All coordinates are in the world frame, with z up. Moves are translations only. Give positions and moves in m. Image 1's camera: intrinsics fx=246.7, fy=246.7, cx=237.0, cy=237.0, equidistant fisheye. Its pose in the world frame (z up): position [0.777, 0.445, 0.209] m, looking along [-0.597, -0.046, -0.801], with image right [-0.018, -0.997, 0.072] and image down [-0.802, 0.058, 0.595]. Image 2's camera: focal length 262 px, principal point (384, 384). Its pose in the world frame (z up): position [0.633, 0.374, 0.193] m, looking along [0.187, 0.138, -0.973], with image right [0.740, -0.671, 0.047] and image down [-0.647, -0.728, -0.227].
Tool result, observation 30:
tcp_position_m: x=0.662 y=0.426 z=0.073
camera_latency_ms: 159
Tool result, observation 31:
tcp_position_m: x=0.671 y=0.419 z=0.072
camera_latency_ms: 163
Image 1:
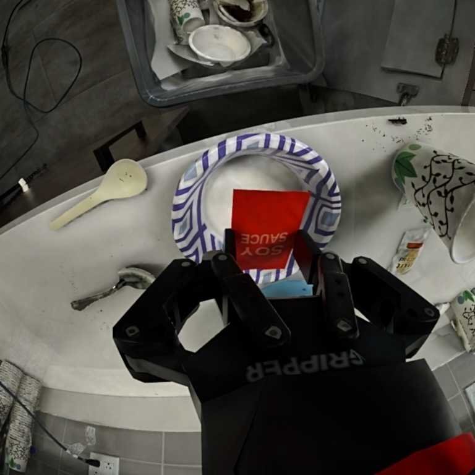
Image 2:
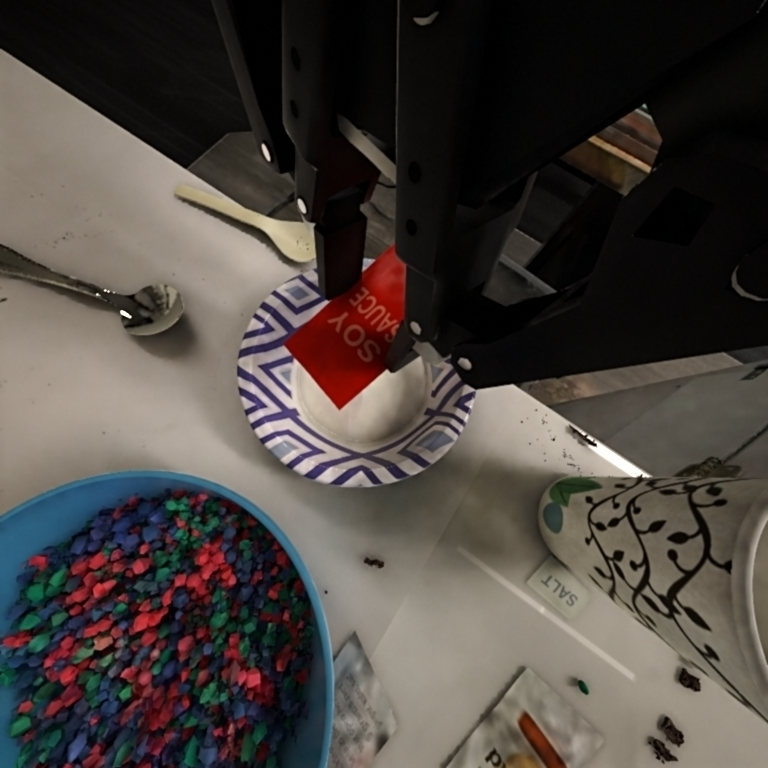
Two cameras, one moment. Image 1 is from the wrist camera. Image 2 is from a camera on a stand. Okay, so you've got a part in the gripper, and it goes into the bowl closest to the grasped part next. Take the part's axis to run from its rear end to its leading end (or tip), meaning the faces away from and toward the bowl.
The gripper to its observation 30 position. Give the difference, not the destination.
x=-0.009 y=0.007 z=0.001
